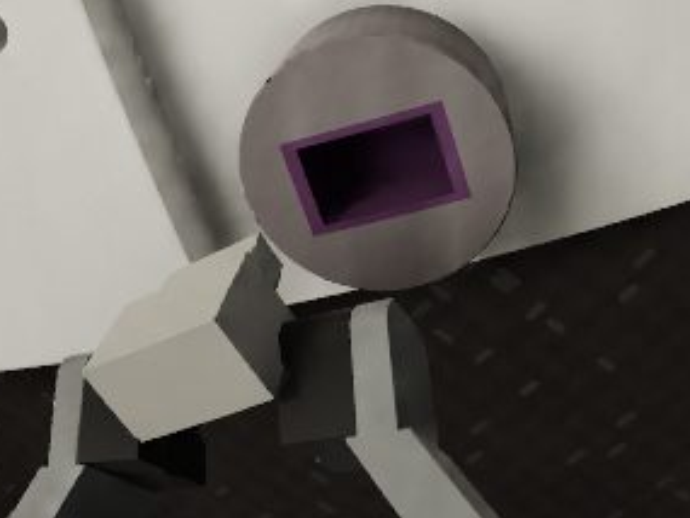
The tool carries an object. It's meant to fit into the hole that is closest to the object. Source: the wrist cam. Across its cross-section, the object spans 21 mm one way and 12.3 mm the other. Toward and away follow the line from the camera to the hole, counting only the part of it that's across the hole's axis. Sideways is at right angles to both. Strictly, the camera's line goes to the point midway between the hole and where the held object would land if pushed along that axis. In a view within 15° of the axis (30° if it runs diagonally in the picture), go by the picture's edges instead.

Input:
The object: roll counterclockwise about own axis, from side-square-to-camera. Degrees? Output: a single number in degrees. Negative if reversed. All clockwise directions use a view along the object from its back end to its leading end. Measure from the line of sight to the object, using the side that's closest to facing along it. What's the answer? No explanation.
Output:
-34

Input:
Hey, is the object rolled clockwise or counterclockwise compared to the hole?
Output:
Counterclockwise

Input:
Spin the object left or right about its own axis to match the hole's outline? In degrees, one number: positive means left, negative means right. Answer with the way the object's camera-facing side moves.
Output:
-12

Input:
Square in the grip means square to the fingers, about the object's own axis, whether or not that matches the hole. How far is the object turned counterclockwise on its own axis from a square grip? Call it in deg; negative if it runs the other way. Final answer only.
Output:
12

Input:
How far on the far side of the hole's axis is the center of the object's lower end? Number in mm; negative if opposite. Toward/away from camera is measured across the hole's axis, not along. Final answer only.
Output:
12

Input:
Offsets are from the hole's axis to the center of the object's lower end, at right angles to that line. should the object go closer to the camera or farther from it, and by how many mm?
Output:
closer to the camera, 12 mm

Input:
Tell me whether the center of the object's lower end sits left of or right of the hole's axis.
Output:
Left

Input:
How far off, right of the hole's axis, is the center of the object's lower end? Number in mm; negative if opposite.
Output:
-15

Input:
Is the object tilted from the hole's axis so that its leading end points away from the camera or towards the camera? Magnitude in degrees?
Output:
Towards, 1°
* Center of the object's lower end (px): (228, 275)
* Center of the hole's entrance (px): (375, 171)
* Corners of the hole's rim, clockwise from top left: (295, 149), (429, 113), (454, 193), (324, 225)
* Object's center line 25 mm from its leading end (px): (175, 382)
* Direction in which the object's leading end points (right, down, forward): [0.13, -0.28, 0.95]
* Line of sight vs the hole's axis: 24°
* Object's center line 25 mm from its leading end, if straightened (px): (175, 378)
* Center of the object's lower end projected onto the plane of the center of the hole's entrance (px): (268, 198)
